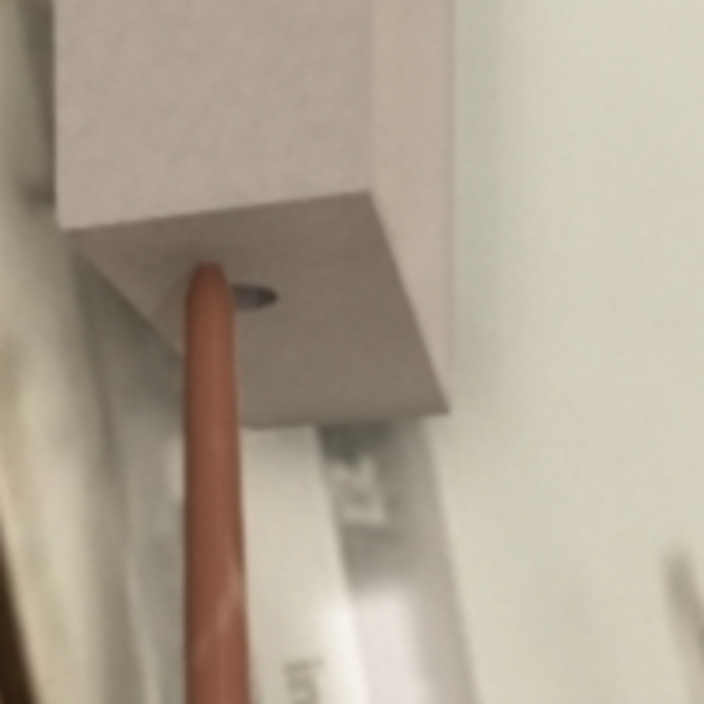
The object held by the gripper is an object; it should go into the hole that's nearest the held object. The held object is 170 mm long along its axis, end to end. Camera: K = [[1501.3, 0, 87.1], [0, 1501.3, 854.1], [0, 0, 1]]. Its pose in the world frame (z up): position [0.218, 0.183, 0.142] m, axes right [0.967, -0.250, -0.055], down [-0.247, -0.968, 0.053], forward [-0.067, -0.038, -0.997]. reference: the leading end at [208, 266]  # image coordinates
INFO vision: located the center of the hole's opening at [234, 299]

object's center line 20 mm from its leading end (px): [215, 592]
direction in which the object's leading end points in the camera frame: [-0.04, -0.98, -0.19]
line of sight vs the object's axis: 80°
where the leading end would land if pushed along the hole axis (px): [208, 262]
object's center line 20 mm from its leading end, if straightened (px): [210, 590]

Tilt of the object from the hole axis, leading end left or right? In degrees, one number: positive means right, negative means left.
-1

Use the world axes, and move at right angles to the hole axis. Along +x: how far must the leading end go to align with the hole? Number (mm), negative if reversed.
+2

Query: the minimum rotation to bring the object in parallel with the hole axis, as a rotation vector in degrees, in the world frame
[-8, 2, -1]

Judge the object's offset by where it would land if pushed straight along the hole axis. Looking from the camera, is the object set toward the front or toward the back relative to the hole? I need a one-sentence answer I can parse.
It is set toward the front.

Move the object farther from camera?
Yes

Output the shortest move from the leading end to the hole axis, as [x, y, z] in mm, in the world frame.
[1.9, -0.5, -7.3]

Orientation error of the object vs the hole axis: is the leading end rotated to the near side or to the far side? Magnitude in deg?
near side, 8°

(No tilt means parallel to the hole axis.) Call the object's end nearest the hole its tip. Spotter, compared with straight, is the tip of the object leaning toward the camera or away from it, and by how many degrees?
Toward the camera, 8°

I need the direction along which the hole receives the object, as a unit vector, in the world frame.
[0.24, 0.97, 0.00]
